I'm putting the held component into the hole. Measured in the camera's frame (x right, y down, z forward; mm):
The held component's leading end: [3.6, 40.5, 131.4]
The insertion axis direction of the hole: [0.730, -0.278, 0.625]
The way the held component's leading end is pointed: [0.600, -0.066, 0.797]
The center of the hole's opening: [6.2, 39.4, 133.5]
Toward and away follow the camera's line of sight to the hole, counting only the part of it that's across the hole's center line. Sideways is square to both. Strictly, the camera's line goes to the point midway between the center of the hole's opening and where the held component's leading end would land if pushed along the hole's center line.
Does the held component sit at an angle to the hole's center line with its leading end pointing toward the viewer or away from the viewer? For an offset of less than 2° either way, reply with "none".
Away
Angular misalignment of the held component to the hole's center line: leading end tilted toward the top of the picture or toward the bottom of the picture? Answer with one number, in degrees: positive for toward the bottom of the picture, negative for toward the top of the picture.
3
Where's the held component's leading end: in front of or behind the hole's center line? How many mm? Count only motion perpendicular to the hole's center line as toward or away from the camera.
0 mm
